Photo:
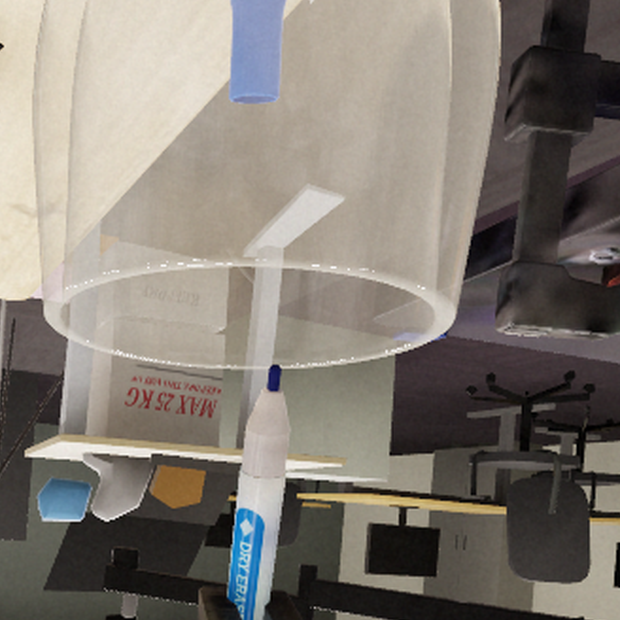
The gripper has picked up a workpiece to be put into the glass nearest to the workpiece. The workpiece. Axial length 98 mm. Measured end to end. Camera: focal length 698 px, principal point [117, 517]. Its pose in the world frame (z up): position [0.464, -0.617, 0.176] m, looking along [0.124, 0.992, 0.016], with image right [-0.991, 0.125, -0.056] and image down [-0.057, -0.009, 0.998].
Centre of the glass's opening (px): [239, 330]
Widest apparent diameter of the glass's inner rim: 372 px
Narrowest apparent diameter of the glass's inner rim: 99 px
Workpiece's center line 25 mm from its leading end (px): [261, 482]
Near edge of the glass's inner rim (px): [236, 268]
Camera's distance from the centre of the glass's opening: 14.7 cm
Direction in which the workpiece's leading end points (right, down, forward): [0.01, -0.89, -0.45]
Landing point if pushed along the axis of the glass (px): [278, 326]
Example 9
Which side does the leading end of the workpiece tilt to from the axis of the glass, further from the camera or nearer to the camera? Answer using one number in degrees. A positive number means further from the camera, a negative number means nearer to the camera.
-26.0
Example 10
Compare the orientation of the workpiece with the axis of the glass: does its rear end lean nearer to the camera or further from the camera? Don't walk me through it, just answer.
Further
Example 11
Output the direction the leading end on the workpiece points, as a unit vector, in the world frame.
[-0.02, -0.44, -0.90]
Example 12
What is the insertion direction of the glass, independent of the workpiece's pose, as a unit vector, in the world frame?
[0.00, 0.00, -1.00]
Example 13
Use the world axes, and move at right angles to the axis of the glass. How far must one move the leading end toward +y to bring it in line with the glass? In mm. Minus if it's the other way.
4
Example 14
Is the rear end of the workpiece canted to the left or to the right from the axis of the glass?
Left
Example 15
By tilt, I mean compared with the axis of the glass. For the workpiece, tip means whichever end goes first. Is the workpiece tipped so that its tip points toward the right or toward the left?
Its tip points toward the right.
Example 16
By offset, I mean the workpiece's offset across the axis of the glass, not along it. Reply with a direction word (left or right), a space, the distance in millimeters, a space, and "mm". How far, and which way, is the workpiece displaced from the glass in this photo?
right 7 mm
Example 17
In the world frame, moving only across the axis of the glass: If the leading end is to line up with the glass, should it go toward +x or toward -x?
+x
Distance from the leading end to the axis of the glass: 8 mm
